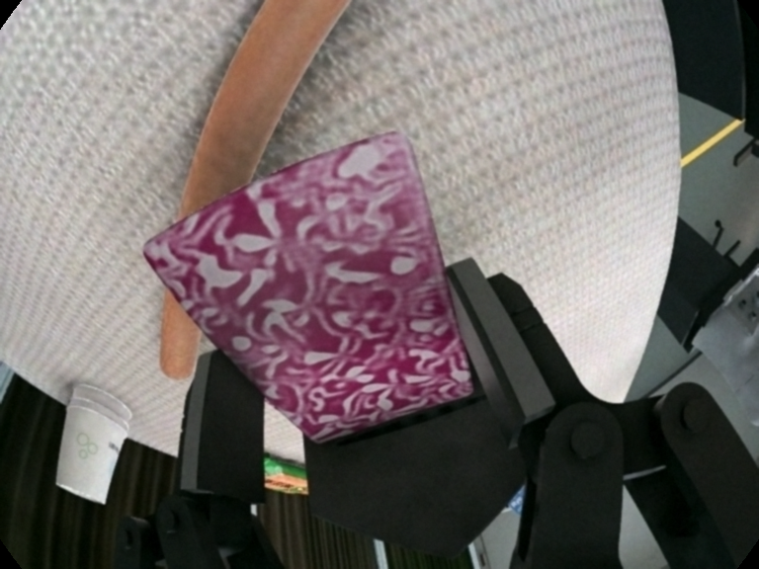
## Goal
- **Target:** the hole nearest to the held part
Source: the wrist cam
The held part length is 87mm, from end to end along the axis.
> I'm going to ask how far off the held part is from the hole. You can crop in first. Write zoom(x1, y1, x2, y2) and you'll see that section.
zoom(190, 70, 650, 530)
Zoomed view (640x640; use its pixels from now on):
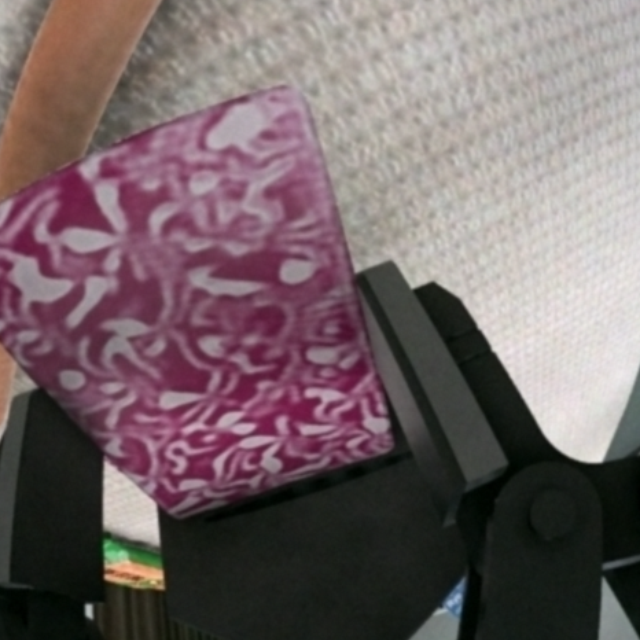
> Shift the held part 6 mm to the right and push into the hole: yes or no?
No. Swing the held part's back end 5 deg toward the bottom of the picture, pivoting on its leading end. Then make that move, and push it straight in.
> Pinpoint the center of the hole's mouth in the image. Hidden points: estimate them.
(310, 487)
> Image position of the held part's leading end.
(284, 487)
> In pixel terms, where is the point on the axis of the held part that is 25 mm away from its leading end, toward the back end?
(246, 437)
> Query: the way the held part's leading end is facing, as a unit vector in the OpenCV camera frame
[0.34, 0.73, 0.59]
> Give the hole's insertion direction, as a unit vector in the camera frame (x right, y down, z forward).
[0.31, 0.68, 0.67]
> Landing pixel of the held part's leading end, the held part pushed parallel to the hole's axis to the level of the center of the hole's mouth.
(287, 491)
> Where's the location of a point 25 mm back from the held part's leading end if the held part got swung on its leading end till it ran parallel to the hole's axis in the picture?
(249, 446)
